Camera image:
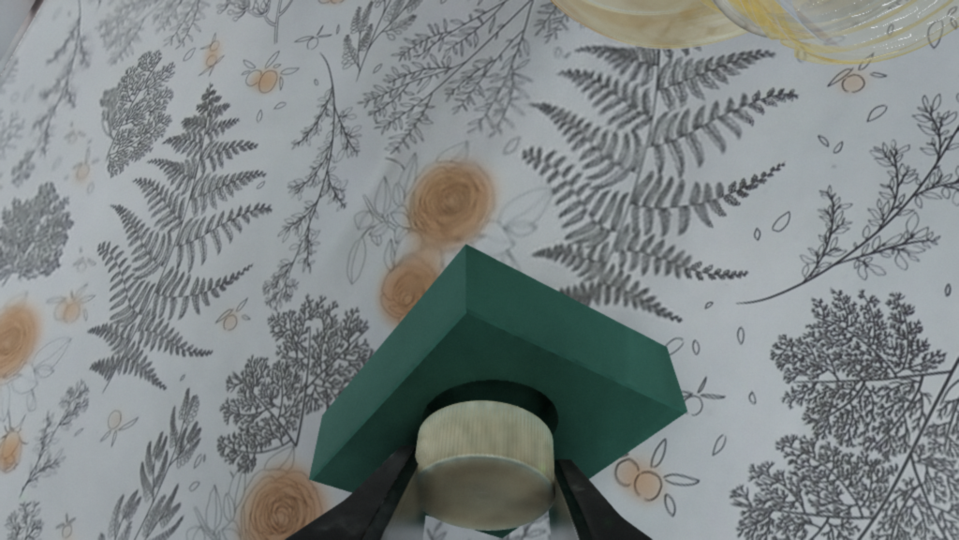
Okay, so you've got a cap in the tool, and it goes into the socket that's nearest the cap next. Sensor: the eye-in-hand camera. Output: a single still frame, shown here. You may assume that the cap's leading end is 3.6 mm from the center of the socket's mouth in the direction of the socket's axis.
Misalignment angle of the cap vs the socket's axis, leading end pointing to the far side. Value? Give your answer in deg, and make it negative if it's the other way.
1
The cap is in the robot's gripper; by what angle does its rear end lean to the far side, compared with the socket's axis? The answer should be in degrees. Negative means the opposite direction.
-1
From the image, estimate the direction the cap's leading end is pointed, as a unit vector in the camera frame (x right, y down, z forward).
[0.05, -0.65, 0.76]
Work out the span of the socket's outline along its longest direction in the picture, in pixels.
136 px
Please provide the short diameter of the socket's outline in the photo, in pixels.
80 px
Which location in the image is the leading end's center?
x=485, y=441
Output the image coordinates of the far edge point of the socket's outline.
x=491, y=460
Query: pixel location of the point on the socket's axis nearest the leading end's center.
x=490, y=437
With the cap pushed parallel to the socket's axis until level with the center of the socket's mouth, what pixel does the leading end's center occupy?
x=484, y=428
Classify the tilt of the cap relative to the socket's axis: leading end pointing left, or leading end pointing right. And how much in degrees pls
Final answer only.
Right, 4°
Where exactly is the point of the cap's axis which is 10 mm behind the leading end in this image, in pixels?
x=483, y=482
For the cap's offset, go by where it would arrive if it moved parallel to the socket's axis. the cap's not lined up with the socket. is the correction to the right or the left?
to the right
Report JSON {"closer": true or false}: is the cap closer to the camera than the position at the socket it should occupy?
{"closer": false}
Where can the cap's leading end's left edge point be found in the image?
x=418, y=440
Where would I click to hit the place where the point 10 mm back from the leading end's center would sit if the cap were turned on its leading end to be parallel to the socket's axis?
x=486, y=482
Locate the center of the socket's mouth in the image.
x=490, y=423
